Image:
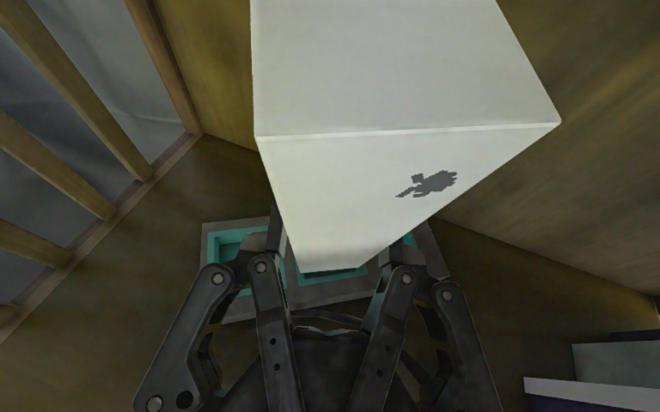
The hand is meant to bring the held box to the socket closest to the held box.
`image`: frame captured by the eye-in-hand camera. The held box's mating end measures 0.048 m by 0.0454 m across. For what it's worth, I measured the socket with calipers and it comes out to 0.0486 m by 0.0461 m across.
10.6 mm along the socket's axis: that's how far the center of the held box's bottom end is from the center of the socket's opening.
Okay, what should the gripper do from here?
Tilt the held box's upper end 10° away from the camera, pivoting on its leading end. Twist it 4° counterclockwise, as seen from its upper end. Move the held box 0.002 m right. Then slide it straight in.
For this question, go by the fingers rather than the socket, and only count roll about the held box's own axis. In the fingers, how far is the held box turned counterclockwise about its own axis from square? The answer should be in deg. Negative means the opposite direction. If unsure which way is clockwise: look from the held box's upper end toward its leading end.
10
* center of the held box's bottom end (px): (326, 242)
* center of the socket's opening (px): (327, 247)
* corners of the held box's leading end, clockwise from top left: (295, 218), (351, 213), (358, 267), (298, 273)
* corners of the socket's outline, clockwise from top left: (295, 227), (348, 220), (361, 269), (303, 279)
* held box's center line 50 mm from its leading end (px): (331, 224)
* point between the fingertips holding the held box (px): (337, 188)
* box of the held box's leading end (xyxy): [295, 213, 358, 273]
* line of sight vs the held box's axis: 13°
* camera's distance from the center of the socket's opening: 21.9 cm
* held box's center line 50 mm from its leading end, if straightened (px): (334, 212)
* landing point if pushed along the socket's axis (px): (325, 246)
